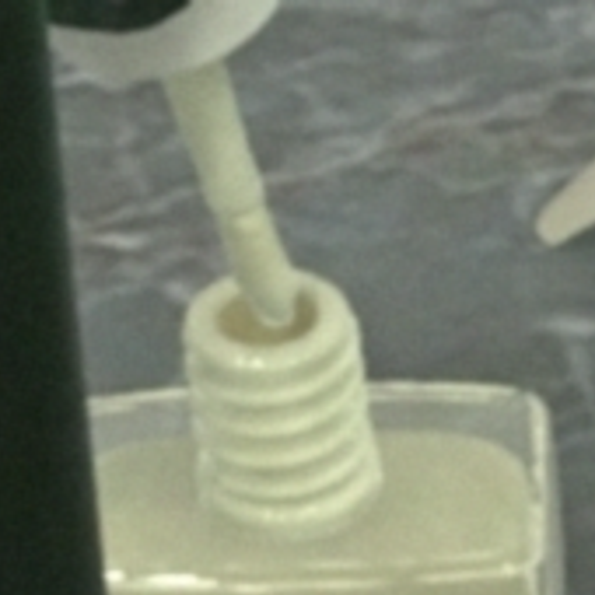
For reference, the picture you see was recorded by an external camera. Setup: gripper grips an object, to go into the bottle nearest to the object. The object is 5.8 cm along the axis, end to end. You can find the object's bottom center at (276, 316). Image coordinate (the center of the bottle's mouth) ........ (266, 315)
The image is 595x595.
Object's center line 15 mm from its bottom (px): (217, 144)
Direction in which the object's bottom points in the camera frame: [0.26, 0.65, 0.71]
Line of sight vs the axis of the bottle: 49°
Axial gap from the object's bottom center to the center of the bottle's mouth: 3.7 mm
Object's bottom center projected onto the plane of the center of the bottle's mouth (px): (281, 358)
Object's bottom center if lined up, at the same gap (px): (261, 273)
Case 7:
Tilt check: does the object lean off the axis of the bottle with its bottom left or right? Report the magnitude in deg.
10° right
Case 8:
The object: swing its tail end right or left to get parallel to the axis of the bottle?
Right
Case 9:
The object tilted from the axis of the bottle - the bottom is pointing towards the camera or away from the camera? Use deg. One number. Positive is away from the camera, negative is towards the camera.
-1
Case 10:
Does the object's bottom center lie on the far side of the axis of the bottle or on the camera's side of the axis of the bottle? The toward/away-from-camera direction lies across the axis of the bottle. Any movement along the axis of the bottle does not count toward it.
Camera's side
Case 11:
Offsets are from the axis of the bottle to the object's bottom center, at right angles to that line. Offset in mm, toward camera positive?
4.4 mm
